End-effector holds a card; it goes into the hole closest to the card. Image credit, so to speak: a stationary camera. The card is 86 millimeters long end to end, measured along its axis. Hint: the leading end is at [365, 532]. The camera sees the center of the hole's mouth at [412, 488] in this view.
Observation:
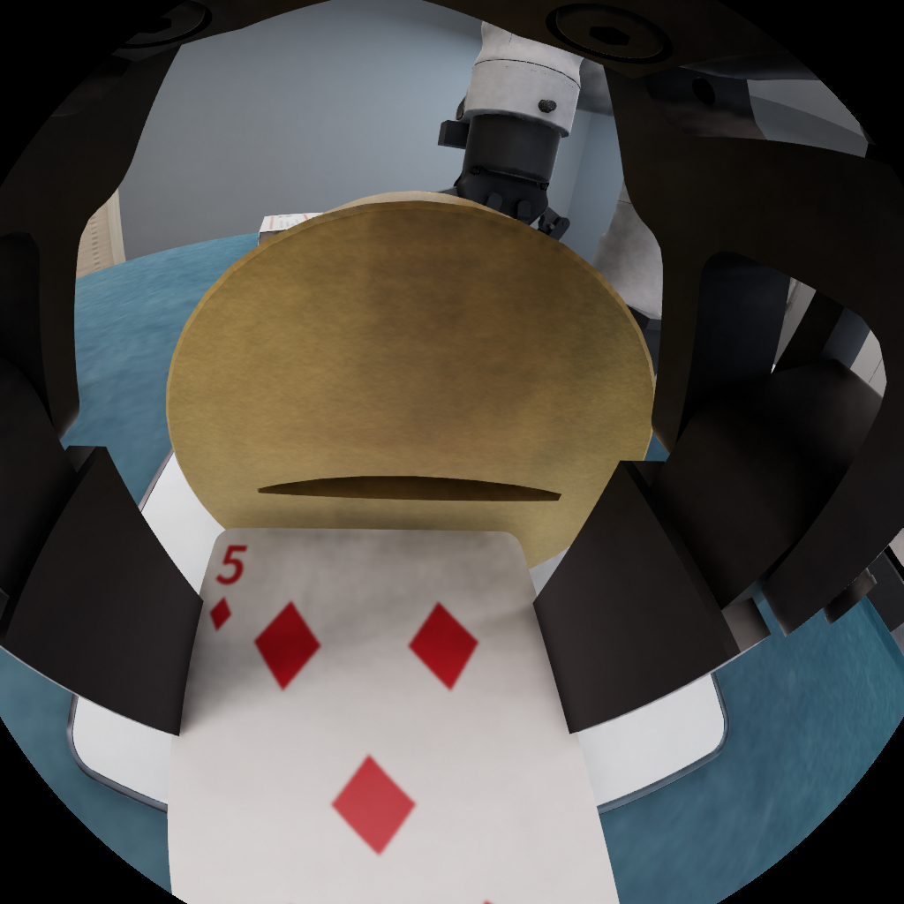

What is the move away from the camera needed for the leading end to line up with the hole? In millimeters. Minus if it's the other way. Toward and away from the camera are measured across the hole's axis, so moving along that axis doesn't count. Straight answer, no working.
-3.0
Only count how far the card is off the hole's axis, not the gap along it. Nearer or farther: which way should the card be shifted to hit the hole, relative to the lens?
Nearer
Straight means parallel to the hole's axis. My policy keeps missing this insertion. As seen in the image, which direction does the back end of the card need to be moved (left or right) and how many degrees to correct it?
Left, 2 degrees
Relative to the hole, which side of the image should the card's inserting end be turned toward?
Right
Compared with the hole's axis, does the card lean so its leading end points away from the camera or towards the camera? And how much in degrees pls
3 degrees away
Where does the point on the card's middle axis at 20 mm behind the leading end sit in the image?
[364, 642]
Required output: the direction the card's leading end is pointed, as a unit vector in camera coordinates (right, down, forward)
[-0.13, -0.64, 0.76]
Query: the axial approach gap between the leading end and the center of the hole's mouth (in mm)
7.8
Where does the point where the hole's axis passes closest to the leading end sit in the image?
[413, 523]
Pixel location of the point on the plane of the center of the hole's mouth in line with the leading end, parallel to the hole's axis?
[367, 497]
